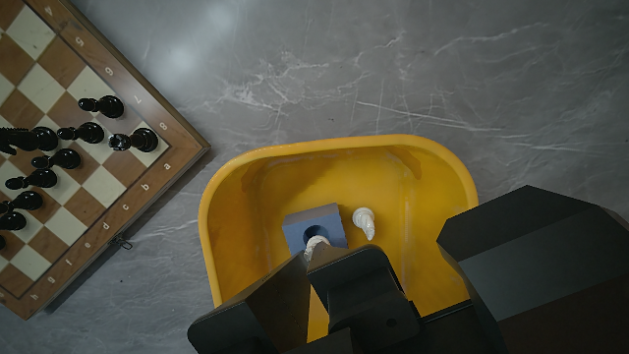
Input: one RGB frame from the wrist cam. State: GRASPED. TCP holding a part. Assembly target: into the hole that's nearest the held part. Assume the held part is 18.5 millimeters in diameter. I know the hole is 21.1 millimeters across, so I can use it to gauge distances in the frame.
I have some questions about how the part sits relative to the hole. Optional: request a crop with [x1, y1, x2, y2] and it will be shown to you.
[250, 200, 350, 300]
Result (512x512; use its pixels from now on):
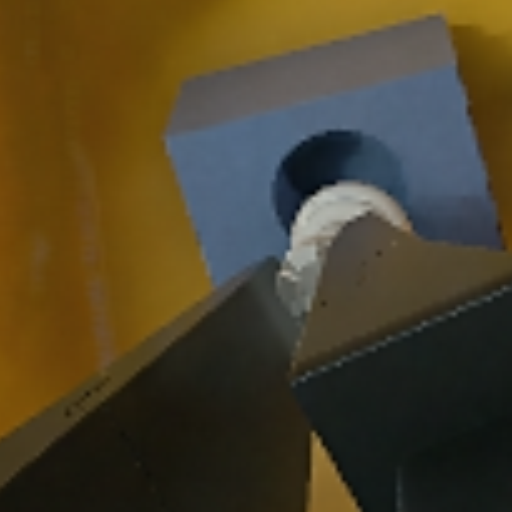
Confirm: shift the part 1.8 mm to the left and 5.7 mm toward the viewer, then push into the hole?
No. Swing the part's back end 9.5° to the right and 18.8° away from the viewer, pivoting on its leading end. Then make that move, and guide it straight in.
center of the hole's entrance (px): (341, 194)
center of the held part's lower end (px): (354, 244)
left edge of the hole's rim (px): (271, 195)
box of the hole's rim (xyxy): [272, 130, 409, 256]
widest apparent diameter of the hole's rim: 138 px
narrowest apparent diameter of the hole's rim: 126 px
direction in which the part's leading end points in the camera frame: [0.18, 0.11, 0.98]
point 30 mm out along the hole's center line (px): (342, 304)
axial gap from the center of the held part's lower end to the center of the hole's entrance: 4.8 mm
